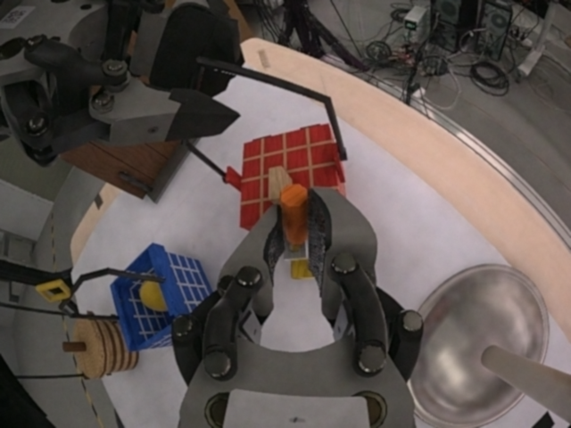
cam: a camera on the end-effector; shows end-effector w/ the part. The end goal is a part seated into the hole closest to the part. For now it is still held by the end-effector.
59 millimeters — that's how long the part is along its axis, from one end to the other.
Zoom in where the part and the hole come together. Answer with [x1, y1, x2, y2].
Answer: [240, 190, 340, 290]
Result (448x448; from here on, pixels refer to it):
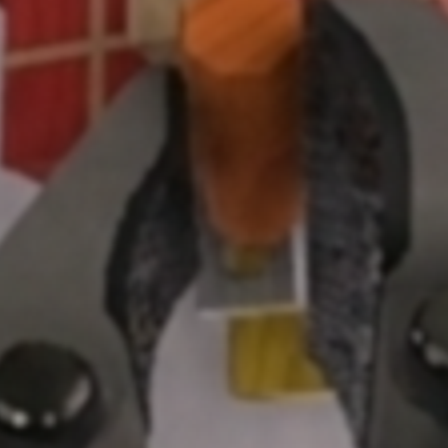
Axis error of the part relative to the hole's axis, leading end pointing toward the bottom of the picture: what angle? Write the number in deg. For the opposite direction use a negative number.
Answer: 12
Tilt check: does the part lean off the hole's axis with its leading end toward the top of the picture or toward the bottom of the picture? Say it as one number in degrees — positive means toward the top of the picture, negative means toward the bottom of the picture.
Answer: -12
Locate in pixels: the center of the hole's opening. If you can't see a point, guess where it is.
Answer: [243, 249]
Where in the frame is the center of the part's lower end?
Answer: [260, 246]
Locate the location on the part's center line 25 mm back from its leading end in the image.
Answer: [254, 170]
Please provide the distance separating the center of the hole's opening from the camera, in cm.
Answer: 16.8 cm
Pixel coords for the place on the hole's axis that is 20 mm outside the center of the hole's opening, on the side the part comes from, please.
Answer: [198, 222]
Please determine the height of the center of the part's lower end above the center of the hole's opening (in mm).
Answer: 1.2 mm
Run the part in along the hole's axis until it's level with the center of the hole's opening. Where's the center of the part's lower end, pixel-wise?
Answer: [263, 247]
